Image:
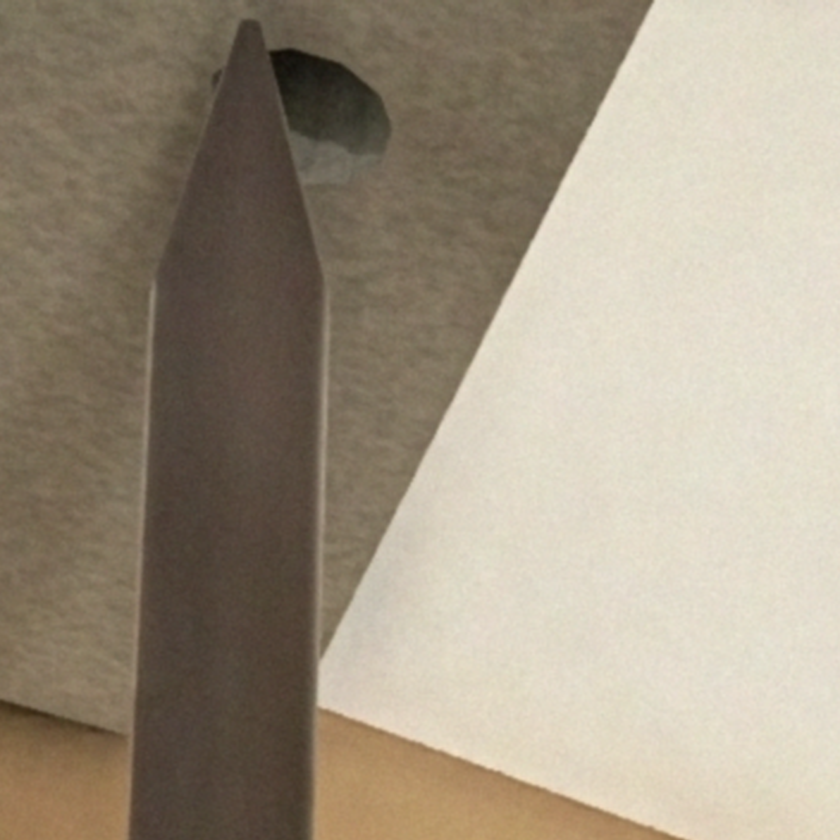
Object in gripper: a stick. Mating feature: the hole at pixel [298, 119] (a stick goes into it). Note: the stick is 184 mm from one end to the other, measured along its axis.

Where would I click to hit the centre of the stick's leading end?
(249, 21)
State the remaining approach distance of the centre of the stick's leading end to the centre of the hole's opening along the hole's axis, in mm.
2 mm
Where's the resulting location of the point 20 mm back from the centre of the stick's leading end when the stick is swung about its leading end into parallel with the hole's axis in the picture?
(154, 383)
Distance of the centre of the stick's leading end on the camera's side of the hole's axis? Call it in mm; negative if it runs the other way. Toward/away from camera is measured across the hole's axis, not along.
8
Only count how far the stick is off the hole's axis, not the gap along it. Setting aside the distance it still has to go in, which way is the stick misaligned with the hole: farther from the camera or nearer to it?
Nearer
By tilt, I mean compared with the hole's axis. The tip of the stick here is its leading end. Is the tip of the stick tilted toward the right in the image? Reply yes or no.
no
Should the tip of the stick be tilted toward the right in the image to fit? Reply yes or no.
yes
